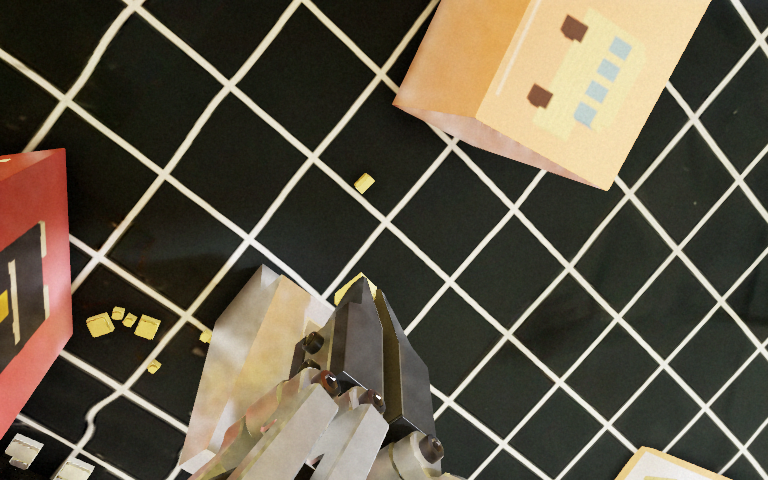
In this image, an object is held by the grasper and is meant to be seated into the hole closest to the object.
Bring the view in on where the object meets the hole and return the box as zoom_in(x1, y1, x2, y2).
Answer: zoom_in(240, 250, 380, 390)
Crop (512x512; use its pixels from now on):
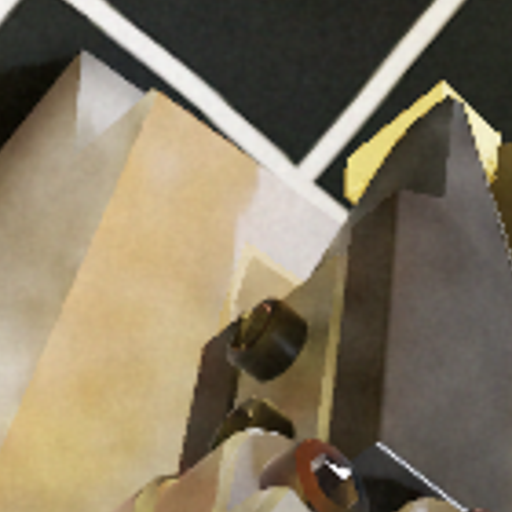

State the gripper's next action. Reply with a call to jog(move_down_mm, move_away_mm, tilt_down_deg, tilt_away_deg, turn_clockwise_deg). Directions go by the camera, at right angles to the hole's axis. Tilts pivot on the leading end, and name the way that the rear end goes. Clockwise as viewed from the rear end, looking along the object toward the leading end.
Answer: jog(3.4, 0.6, 3, -18, -1)

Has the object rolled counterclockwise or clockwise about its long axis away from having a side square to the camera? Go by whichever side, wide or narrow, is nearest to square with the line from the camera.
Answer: Counterclockwise

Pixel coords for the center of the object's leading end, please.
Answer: (376, 208)

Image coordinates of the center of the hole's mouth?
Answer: (279, 322)

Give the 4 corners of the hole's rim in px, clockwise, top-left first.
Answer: (251, 254), (332, 310), (307, 393), (223, 335)

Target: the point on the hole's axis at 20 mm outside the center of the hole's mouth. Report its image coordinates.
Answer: (414, 227)

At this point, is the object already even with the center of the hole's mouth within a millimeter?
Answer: No

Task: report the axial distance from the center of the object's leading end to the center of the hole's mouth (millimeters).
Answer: 18

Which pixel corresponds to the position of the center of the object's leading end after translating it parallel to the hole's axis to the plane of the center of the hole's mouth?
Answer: (255, 296)
